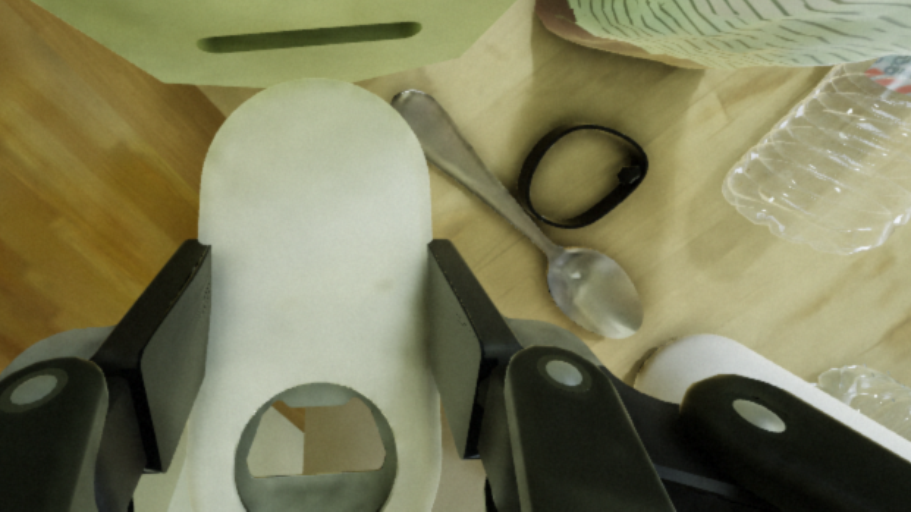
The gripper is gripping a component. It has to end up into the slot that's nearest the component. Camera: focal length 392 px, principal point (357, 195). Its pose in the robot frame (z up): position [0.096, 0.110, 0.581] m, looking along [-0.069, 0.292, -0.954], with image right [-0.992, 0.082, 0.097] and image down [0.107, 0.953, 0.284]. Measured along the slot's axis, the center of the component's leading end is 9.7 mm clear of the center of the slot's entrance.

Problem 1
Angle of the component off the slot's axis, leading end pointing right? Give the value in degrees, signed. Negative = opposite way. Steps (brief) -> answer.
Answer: Leading end at (318, 80)
50 mm back along its center line: (317, 300)
If it were straight, that would be at (341, 291)
The difference has a component of 22.9 px left
At about 4.47 px/mm, that's 22.9 / 4.47 = 5.1 mm
Its back end leans asin(5.1 / 50) = 6° that way, so its leading end points right
So: 6
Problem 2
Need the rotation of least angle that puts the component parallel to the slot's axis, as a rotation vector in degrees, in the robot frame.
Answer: [-12, -2, 6]
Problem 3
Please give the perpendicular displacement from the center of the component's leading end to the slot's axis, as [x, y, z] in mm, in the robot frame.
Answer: [0.5, -0.2, 0.6]
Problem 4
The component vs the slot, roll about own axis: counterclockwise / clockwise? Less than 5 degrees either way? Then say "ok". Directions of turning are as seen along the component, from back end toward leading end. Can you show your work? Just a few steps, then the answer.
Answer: Across its leading end, its midline runs from (281, 79) to (354, 81)
Matched to the slot, that would run from (281, 80) to (354, 80)
So it's rolled about 1° clockwise
So: ok
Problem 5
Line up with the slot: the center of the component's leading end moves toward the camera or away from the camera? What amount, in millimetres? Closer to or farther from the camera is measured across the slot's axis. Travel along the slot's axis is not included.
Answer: Toward, 0.6 mm
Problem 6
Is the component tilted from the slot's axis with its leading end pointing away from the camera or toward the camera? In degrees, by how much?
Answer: Away, 12 degrees
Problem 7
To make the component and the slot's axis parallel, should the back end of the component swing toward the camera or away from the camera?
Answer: Away
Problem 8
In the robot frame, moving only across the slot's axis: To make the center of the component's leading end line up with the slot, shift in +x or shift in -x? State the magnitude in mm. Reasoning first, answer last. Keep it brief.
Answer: Move right ≈ -0.5 mm, along [-1.00, 0.00, 0.00]
Move away from the camera ≈ -0.6 mm, along [0.00, 0.26, -0.96]
x: -0.5 × -1.0 + -0.6 × 0.0 = 0.5 mm
So: +x, 0.5 mm
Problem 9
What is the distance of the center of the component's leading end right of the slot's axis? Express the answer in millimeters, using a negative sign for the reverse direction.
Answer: 0.5
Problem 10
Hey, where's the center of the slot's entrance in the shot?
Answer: (311, 37)
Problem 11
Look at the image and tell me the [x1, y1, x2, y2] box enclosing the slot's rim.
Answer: [197, 22, 421, 53]
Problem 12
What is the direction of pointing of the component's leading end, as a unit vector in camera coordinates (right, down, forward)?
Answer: [-0.02, -0.98, 0.18]
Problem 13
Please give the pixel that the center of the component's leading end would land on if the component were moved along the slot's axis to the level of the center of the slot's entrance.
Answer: (313, 38)
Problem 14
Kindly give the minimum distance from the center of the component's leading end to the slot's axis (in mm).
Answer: 0.8 mm
